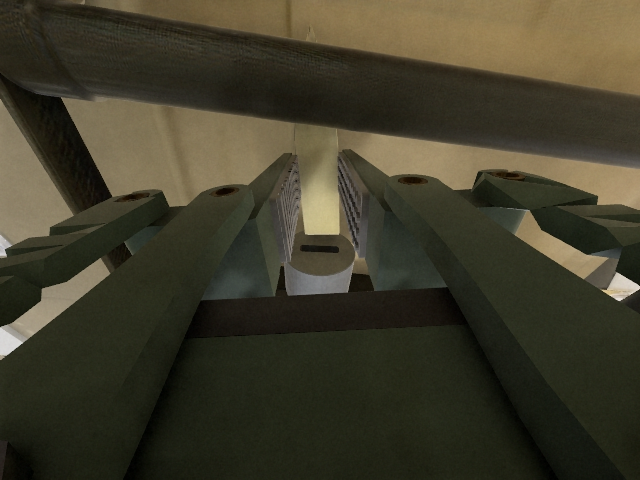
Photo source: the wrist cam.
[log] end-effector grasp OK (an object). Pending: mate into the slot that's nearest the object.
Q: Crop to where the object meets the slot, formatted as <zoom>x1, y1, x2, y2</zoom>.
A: <zoom>220, 100, 390, 270</zoom>
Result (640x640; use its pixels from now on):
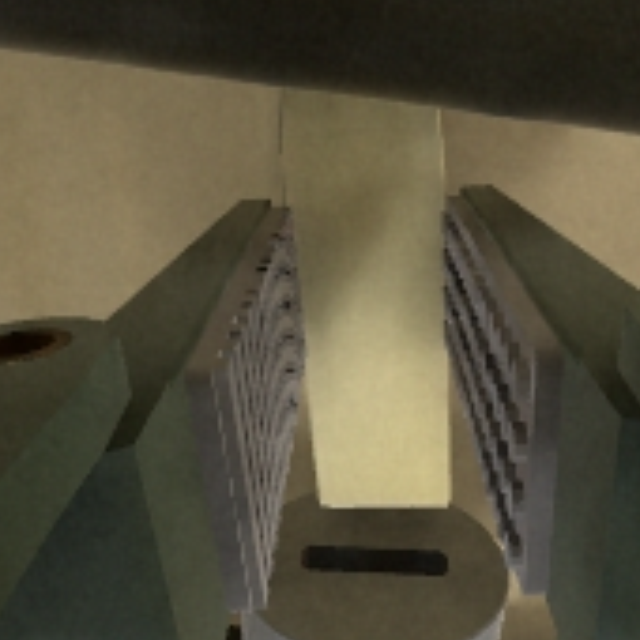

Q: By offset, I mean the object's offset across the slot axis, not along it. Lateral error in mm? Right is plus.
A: 1.0 mm

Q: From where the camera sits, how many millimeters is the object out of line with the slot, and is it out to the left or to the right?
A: 1.0 mm, to the right

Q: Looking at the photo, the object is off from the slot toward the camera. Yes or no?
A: No

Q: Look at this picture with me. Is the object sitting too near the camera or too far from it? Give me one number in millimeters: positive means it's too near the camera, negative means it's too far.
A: -2.8 mm

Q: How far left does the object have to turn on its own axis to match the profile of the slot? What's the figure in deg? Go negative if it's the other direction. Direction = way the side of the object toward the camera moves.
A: -3.8

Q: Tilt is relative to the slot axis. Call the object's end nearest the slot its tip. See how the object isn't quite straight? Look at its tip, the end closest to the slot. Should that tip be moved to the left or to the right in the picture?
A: Left

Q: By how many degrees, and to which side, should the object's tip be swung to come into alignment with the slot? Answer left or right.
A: 6.8 degrees, left

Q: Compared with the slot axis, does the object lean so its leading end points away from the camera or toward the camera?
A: Toward
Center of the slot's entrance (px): [375, 560]
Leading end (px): [385, 504]
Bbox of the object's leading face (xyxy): [319, 497, 450, 510]
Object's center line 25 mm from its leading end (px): [376, 366]
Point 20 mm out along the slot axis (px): [381, 466]
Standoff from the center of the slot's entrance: 10.5 mm
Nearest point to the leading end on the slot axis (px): [378, 513]
